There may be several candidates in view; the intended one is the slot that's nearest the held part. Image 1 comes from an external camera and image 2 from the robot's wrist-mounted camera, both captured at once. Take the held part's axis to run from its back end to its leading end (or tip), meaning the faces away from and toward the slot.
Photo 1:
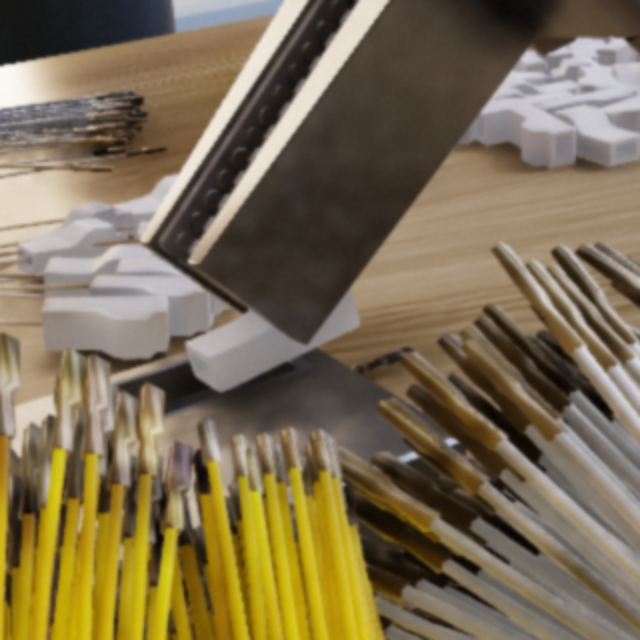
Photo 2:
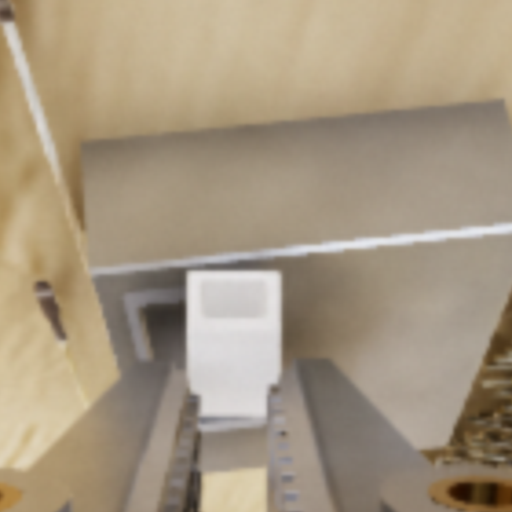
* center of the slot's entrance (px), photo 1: [195, 381]
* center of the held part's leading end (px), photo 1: [277, 352]
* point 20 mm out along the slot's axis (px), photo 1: [181, 270]
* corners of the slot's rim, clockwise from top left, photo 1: [93, 393], [254, 340], [298, 369], [128, 426]
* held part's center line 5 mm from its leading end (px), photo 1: [269, 325]
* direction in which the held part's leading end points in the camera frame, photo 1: [0.33, 0.87, 0.36]
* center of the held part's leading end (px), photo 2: [233, 324]
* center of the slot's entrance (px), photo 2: [204, 368]
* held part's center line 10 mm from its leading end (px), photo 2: [233, 403]
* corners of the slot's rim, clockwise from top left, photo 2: [135, 306], [255, 293], [257, 417], [163, 428]
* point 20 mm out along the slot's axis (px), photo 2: [219, 505]
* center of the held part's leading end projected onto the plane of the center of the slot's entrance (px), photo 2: [231, 306]
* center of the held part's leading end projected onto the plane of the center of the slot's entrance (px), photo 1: [278, 366]
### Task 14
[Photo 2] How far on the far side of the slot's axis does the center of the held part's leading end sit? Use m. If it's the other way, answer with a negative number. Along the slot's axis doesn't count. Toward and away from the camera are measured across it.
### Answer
-0.0134
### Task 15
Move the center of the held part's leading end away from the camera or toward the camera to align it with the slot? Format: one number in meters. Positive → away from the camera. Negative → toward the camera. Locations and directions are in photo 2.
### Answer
0.0134
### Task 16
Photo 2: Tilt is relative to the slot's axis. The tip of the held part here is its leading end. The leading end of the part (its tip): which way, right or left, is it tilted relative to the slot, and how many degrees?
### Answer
Right, 6°
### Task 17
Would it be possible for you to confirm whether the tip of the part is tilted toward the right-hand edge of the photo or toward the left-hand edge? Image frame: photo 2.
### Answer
It is tilted toward the right-hand edge.
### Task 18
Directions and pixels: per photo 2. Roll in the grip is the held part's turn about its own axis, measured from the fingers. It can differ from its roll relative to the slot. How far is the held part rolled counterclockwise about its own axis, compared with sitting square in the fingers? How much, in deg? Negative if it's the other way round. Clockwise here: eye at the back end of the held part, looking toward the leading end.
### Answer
-1
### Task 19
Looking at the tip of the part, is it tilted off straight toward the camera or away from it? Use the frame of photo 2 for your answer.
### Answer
Toward
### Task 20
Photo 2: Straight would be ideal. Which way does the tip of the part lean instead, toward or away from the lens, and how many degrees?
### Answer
Toward the lens, 8°
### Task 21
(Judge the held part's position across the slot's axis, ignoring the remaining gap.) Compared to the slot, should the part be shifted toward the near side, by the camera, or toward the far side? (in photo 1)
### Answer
Toward the near side, 2.4 mm.
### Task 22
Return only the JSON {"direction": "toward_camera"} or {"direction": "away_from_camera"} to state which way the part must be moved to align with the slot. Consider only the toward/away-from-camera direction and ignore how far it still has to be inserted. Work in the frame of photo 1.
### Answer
{"direction": "toward_camera"}
